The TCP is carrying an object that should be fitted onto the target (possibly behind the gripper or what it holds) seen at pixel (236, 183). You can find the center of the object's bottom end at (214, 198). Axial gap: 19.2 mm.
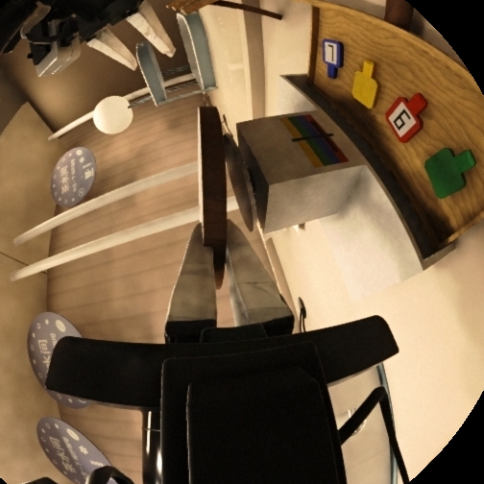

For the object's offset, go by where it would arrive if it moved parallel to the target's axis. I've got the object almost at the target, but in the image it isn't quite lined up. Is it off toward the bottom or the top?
bottom
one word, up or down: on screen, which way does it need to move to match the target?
up
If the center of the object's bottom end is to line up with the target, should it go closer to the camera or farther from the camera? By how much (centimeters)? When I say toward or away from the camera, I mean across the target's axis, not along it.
Hard to tell from this view: somewhere between 2.2 cm closer and 0.2 cm farther. A closer look or another angle would help.
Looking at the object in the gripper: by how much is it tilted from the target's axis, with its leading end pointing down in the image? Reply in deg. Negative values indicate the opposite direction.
15
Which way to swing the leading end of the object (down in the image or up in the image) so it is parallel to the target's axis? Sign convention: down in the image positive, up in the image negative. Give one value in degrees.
-15
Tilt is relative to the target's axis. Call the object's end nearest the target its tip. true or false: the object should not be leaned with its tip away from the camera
true
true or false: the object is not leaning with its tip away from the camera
false
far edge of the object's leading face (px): (209, 197)
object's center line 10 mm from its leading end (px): (201, 198)
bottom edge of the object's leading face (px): (216, 282)
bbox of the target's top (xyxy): [222, 134, 253, 232]
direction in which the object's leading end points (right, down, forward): [1.00, -0.03, 0.04]
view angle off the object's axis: 85°
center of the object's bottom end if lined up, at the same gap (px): (212, 190)
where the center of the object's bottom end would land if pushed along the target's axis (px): (238, 191)
